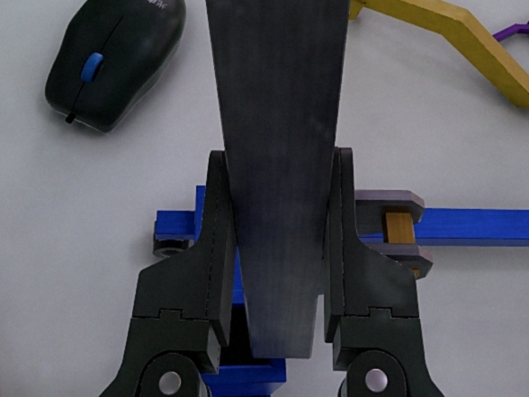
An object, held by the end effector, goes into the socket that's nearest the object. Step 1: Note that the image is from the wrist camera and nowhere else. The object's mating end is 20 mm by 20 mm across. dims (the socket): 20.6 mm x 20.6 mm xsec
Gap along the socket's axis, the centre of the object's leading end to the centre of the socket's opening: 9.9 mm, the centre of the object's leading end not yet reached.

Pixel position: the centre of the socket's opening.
(240, 334)

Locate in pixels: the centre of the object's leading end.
(281, 329)

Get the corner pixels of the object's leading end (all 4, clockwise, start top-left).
(254, 301), (310, 302), (311, 359), (251, 358)

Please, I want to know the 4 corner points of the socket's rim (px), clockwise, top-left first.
(210, 304), (268, 304), (270, 366), (209, 367)

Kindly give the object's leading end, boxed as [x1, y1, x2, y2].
[251, 301, 311, 359]

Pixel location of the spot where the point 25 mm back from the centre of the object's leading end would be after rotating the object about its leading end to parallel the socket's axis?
(294, 312)

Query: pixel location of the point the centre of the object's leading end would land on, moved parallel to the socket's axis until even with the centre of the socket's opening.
(277, 335)

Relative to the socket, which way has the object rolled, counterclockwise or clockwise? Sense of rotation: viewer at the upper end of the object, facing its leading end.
Clockwise

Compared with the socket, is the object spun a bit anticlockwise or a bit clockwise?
clockwise

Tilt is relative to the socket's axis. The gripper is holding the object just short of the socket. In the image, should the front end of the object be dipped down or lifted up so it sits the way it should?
up

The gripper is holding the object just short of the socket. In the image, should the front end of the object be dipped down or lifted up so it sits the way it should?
up

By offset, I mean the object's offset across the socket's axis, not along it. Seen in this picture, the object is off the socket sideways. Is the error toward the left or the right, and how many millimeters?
Toward the right, 13.5 mm

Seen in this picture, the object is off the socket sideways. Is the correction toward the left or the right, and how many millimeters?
Toward the left, 13.5 mm

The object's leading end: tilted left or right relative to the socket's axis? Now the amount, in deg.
8.8° right
